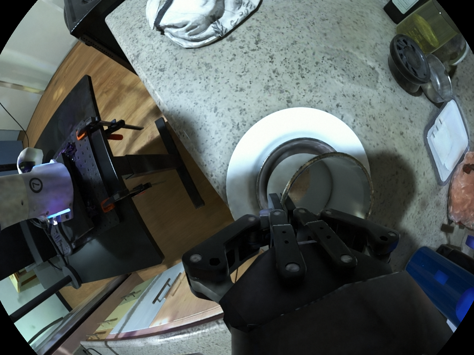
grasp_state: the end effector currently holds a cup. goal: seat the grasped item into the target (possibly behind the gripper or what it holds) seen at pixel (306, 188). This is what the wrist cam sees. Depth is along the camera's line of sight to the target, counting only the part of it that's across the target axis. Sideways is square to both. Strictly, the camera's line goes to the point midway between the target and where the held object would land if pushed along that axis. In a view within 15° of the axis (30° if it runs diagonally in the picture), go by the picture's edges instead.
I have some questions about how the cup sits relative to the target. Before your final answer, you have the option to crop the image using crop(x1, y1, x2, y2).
crop(170, 100, 370, 300)
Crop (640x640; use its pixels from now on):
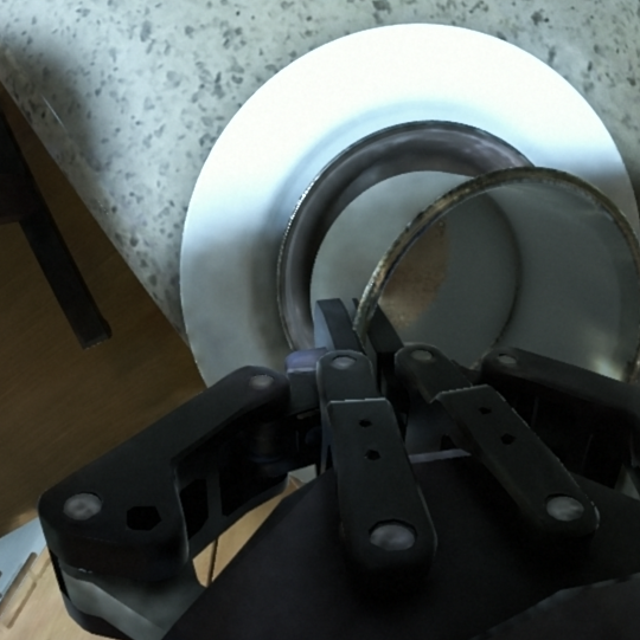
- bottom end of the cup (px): (422, 287)
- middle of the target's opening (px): (436, 282)
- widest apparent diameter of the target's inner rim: 302 px
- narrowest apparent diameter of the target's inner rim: 282 px
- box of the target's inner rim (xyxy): [282, 126, 569, 425]
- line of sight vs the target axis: 19°
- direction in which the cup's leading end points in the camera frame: [-0.03, -0.16, 0.99]
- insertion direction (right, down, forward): [0.09, -0.11, 0.99]
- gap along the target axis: 10 mm
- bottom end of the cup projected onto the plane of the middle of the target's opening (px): (416, 283)
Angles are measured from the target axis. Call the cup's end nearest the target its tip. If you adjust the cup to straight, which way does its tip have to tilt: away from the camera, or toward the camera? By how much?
Away from the camera, 7 degrees
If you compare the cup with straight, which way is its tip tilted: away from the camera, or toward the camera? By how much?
Toward the camera, 7 degrees
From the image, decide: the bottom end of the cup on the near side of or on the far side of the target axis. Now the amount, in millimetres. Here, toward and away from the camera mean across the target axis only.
near side, 7 mm
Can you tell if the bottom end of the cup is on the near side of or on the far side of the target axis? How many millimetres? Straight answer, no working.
near side, 7 mm
